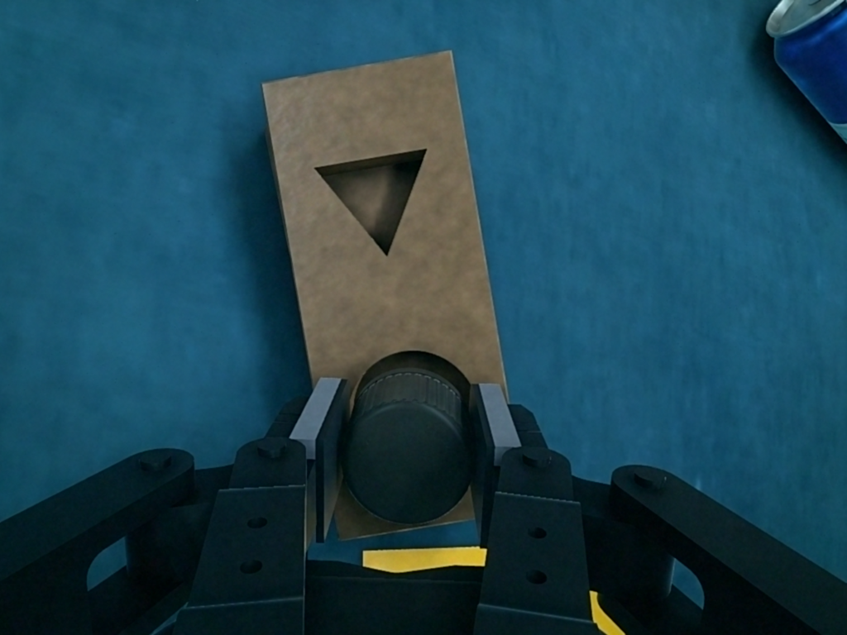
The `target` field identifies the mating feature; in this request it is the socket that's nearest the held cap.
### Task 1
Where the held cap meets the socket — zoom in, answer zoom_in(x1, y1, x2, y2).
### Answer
zoom_in(260, 290, 540, 570)
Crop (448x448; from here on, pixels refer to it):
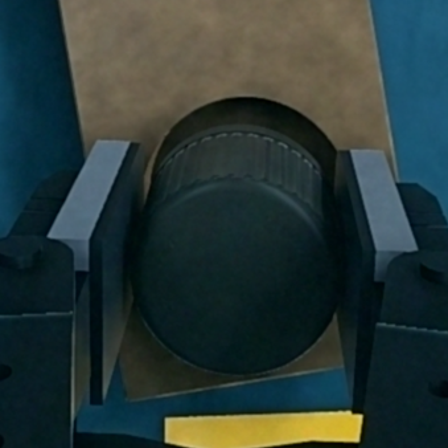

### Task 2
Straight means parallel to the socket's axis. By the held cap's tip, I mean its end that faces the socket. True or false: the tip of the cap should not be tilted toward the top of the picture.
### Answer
True

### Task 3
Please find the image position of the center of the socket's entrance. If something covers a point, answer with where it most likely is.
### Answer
(246, 206)

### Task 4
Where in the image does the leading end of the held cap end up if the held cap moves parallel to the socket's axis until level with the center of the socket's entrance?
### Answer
(243, 205)

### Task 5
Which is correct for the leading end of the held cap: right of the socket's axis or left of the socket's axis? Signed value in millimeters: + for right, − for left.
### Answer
-0.6

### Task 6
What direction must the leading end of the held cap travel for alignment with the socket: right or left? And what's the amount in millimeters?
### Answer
0.6 mm right

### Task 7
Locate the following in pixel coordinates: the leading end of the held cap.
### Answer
(241, 218)

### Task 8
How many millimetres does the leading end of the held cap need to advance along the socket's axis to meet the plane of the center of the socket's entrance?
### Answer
Hard to tell when looking along the axis: roughly 0 to 15 mm. A side view would help.

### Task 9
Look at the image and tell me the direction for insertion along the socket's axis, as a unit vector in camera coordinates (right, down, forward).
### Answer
[0.01, -0.02, 1.00]

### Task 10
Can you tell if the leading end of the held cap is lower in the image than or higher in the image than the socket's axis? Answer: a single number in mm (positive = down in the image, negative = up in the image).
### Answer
-0.2

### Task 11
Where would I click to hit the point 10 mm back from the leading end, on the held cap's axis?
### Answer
(238, 249)

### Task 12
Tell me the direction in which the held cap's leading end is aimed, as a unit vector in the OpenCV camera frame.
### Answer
[0.02, -0.27, 0.96]

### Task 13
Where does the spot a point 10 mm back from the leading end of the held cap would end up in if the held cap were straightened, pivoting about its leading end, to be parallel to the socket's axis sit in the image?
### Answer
(239, 232)
